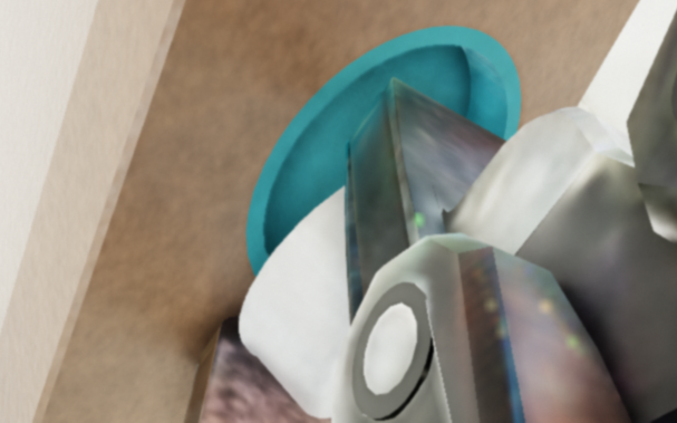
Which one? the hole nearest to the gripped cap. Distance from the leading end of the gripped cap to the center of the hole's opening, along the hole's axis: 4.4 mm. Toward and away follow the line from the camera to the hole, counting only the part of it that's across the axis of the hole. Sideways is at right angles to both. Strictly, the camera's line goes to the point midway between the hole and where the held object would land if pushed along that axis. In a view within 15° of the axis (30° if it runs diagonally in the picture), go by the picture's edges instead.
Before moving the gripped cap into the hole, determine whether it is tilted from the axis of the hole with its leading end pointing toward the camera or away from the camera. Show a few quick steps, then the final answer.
If it were straight, the gripped cap would be seen about 56° from end-on
It's seen about 67° from end-on
Its back end leans 67 - 56 = 11° away from the camera, so its leading end points toward the camera
=> toward
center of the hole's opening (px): [392, 180]
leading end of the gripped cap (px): [347, 258]
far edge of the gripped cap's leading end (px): [382, 287]
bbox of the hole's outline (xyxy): [263, 44, 507, 296]
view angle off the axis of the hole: 54°
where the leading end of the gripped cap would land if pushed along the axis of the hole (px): [324, 232]
